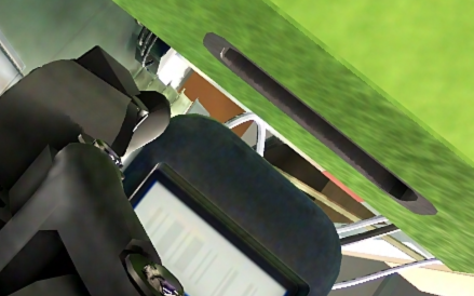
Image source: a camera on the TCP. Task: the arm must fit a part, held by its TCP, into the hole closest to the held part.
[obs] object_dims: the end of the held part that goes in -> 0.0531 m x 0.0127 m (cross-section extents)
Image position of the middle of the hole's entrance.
(316, 125)

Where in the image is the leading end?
(271, 168)

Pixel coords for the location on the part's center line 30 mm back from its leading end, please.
(190, 275)

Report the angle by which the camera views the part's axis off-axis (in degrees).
75°

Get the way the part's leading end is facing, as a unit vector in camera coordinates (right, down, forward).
[0.61, -0.75, 0.26]

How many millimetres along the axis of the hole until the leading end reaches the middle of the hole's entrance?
15 mm

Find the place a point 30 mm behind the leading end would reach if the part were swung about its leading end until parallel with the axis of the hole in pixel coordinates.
(189, 275)

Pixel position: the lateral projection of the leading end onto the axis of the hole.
(278, 175)

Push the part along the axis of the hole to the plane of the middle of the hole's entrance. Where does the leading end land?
(309, 117)

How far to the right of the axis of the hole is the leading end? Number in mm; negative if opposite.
-2

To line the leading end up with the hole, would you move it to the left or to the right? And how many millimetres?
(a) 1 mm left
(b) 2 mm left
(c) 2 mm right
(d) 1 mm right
c

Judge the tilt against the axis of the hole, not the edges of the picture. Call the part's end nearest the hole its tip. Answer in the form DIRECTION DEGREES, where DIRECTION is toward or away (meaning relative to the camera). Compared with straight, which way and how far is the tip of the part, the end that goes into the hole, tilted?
away 5

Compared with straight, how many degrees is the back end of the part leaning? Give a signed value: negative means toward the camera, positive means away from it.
-5°

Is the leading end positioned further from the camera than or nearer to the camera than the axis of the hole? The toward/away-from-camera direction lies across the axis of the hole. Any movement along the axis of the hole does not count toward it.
Nearer

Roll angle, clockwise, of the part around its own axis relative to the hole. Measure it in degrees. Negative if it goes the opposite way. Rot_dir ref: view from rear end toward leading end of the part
8
